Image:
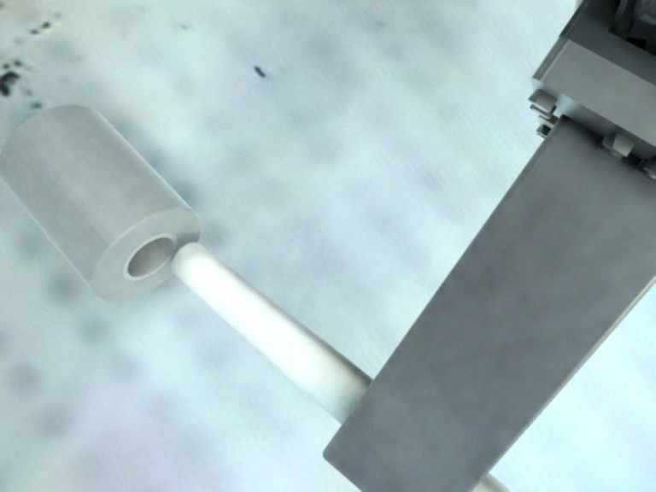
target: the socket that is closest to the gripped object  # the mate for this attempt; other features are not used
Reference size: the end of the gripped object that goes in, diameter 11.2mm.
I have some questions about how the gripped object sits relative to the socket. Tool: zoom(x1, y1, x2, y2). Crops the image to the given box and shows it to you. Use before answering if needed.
zoom(40, 190, 270, 420)
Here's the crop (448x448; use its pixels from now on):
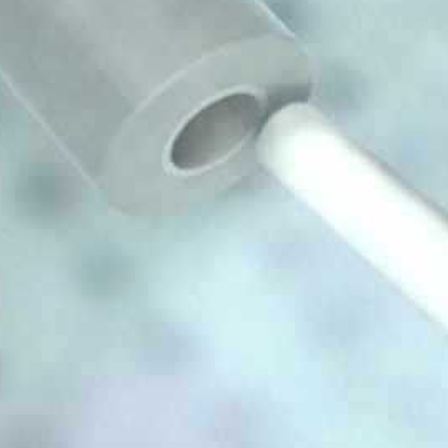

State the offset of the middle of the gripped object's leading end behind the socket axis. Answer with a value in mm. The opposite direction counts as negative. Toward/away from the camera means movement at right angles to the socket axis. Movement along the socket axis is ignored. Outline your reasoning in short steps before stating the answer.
Leading end at (278, 127), socket at (216, 131)
Gap along the axis ≈ 4.1 mm
Pushed straight in, it lands at (260, 107)
Its miss has a component of 9.5 px away from the viewer
Scale that way ≈ 3.66 px/mm
Offset = 9.5 / 3.66 = 2.6 mm
So: 2.6

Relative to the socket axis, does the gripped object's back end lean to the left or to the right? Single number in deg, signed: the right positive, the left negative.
7
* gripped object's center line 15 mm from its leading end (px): (360, 195)
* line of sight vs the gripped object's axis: 63 degrees
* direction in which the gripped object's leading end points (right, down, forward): [-0.77, -0.58, 0.27]
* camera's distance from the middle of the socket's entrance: 14.6 cm
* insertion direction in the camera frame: [-0.69, -0.66, 0.30]
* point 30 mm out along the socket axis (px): (361, 294)
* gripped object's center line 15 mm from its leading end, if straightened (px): (349, 205)
